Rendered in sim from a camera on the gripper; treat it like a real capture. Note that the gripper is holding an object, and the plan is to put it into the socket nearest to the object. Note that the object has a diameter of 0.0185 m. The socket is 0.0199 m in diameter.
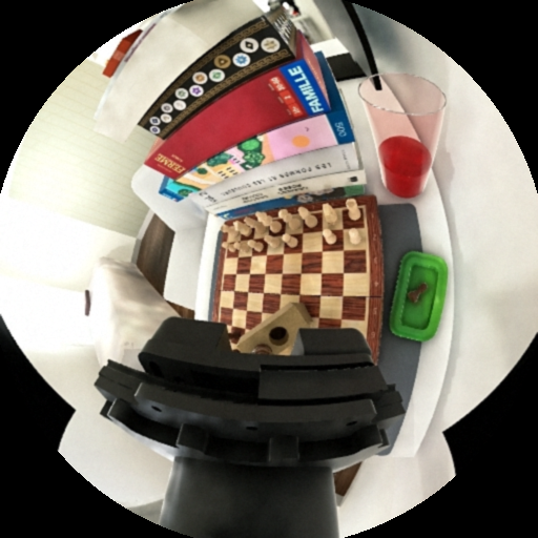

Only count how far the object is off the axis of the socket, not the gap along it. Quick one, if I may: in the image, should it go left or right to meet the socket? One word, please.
right
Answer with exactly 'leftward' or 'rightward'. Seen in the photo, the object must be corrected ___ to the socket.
rightward
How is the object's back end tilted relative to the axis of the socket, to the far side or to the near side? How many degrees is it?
Can't tell exactly from this view: somewhere between 32.0° to the near side and 19.0° to the far side. A closer look or another angle would help.
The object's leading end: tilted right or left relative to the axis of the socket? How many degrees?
Can't tell exactly from this view: somewhere between 15.0° left and 36.0° right. I'd look again from closer, or from another side.
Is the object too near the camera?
No
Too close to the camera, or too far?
Too far.
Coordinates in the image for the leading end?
(262, 352)
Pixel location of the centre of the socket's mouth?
(278, 336)
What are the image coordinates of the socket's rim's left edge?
(268, 337)
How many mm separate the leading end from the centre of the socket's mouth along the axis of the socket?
Hard to tell at this size: probably 8 to 29 mm. A closer look would help.
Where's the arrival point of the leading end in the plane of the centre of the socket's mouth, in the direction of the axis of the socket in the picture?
(262, 348)
